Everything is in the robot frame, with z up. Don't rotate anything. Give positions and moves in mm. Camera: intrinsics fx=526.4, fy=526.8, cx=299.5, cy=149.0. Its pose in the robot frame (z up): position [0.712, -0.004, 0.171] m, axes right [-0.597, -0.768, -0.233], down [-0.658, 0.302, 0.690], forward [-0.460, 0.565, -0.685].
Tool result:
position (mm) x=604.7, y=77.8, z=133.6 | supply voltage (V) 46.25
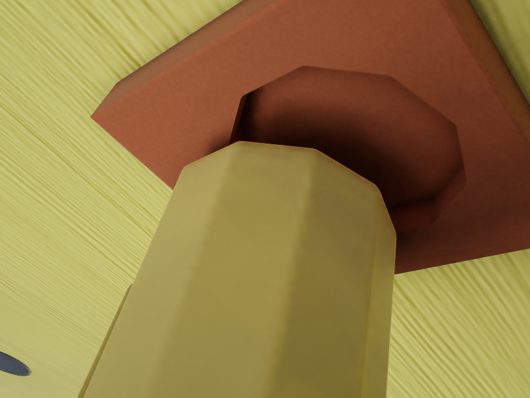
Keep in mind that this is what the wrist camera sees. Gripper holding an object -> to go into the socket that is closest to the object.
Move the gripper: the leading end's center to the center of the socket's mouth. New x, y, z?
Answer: x=610.5, y=49.7, z=124.9

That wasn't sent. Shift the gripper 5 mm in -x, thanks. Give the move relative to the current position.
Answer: x=-5.0, y=0.0, z=0.0
